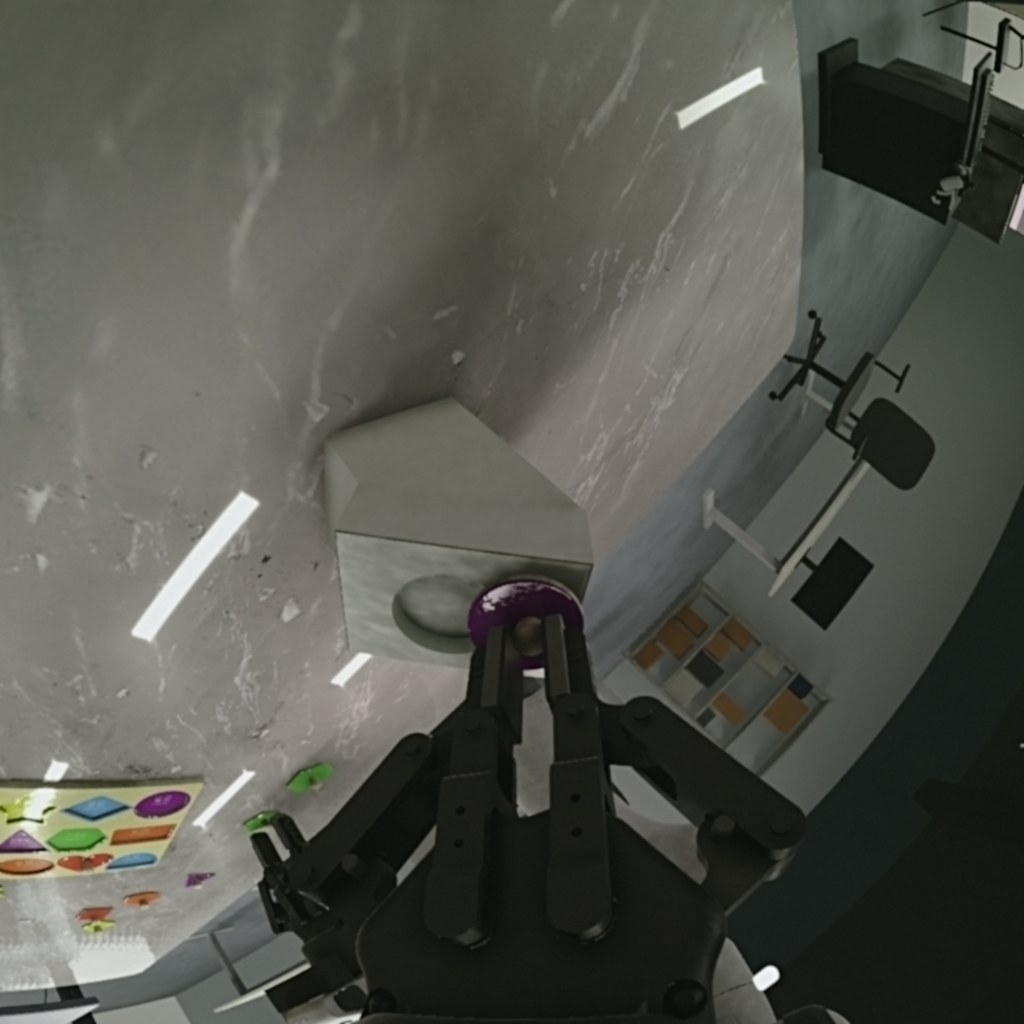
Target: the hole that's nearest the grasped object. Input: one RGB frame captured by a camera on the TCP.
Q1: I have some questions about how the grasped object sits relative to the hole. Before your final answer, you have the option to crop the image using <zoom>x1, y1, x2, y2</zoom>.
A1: <zoom>280, 450, 680, 850</zoom>
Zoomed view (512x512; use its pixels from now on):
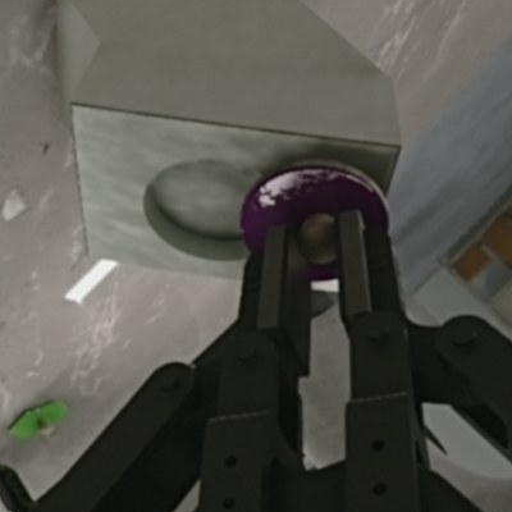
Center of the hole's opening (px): [214, 214]
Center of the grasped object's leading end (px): [314, 220]
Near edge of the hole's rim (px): [216, 159]
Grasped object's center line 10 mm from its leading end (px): [313, 242]
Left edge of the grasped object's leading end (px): [240, 211]
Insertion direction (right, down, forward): [0.03, -0.56, 0.83]
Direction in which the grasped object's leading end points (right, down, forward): [0.05, -0.42, 0.91]
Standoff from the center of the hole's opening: 0.0037 m
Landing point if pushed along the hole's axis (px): [314, 211]
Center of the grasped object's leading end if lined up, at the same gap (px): [213, 223]
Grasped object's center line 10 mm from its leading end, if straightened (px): [314, 246]
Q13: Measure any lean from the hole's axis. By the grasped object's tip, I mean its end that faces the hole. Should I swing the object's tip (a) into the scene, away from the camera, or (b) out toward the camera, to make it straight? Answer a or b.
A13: b
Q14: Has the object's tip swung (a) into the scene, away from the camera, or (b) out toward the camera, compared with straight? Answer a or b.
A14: a
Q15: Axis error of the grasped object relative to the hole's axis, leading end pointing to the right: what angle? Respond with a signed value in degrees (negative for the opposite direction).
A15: 2
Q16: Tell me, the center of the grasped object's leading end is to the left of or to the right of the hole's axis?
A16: Right
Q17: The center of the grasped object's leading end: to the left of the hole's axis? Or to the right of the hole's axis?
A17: Right
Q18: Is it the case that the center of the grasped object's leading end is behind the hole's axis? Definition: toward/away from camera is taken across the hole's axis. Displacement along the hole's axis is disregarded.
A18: No
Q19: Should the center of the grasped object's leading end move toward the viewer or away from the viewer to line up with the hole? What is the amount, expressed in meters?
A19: 0.0054 m away
